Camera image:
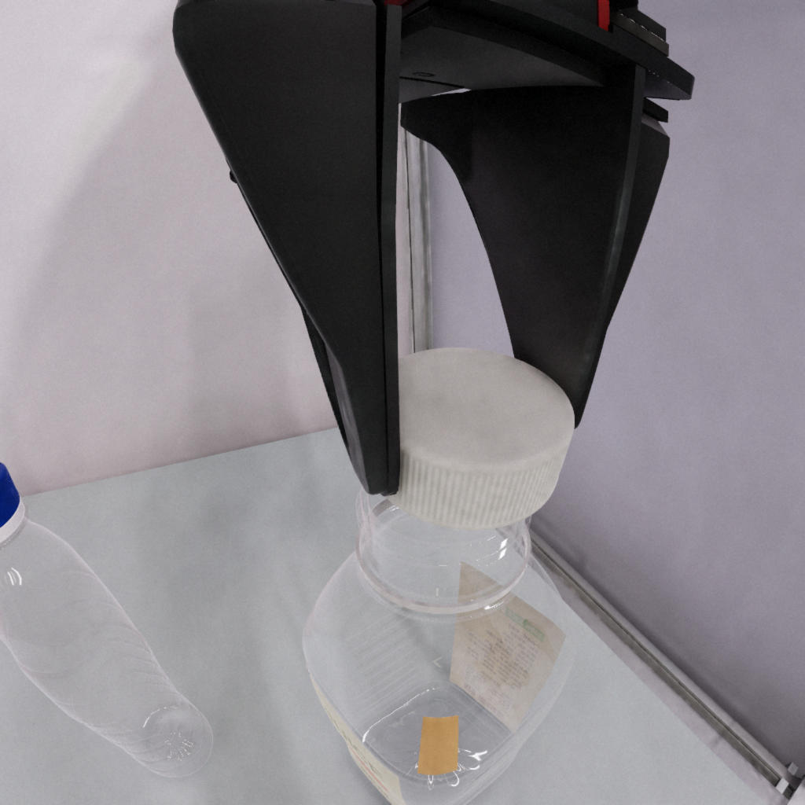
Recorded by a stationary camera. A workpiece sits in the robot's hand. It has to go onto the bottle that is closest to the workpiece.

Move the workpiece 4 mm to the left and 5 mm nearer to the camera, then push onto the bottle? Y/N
No. Tilt the workpiece's top 5° to the left and 9° further from the camera, pivoting on its lower end. Then make that move, and guide it straight on.

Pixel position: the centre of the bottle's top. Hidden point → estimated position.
[444, 487]

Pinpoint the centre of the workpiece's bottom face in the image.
[463, 453]

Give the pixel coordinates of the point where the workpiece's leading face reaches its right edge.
[556, 460]

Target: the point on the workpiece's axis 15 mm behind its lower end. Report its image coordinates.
[472, 397]

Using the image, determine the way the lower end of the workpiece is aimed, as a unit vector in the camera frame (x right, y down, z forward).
[-0.02, 0.82, 0.57]

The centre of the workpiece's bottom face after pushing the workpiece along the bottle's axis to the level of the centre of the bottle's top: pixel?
[462, 475]

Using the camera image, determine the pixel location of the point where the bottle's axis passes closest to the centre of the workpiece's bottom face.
[445, 464]
